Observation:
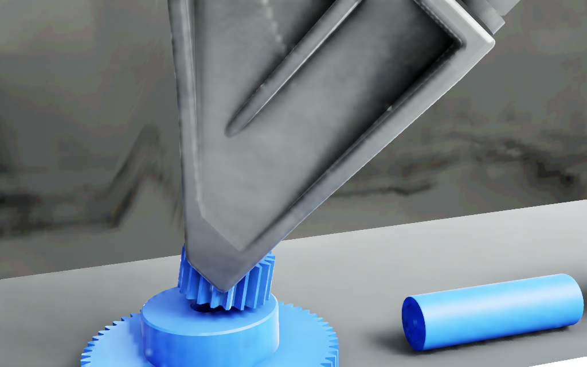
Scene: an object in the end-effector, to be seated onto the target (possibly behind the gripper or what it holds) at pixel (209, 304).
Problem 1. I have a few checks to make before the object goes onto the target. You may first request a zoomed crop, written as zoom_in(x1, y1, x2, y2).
zoom_in(10, 27, 350, 367)
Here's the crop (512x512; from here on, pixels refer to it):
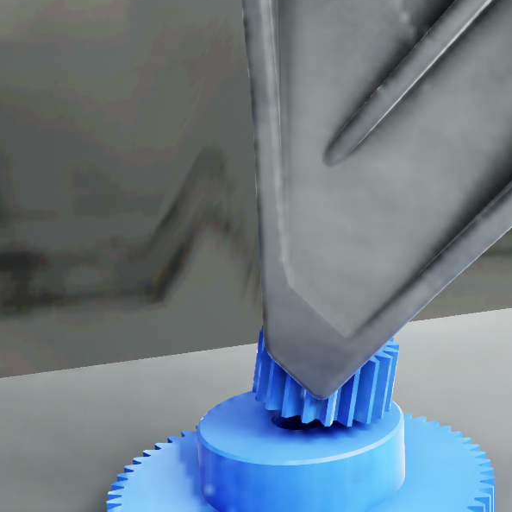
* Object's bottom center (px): x=321, y=397
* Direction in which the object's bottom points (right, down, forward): [-0.16, 0.96, 0.23]
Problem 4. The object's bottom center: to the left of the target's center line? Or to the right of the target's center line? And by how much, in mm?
3.5 mm right
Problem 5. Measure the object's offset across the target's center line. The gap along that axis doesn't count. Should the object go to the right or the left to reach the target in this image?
The left
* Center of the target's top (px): x=301, y=418
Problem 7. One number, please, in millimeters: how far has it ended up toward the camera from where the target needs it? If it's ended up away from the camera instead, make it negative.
+1.1 mm
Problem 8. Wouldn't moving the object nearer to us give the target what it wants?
No
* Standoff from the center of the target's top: 3.9 mm
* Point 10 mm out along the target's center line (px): x=298, y=360
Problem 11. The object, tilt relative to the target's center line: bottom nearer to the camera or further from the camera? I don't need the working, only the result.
Further
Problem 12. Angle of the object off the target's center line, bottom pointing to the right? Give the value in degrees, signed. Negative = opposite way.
-10.0
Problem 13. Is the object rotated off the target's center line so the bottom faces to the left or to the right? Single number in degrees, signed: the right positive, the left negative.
-10.0
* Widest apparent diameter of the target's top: 207 px
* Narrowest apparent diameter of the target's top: 79 px
